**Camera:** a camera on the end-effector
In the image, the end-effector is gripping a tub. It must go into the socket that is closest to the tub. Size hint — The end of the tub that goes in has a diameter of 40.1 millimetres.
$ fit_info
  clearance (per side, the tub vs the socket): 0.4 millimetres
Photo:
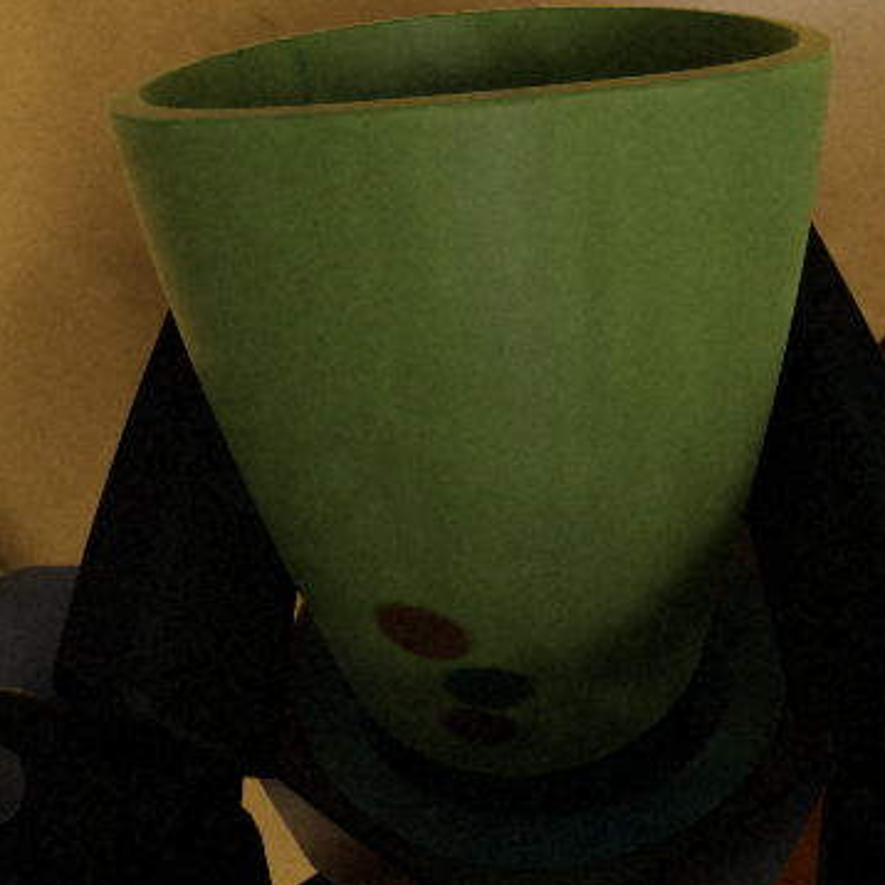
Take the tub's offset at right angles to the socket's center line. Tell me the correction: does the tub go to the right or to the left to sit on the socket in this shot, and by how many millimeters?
To the right, 1.7 millimeters
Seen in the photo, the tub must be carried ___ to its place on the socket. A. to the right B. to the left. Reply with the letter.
A
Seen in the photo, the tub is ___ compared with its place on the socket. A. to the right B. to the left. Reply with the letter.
B
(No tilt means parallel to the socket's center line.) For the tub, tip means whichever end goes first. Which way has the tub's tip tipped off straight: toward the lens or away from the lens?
Away from the lens, by 5°.
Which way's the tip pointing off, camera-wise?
Away from the camera.
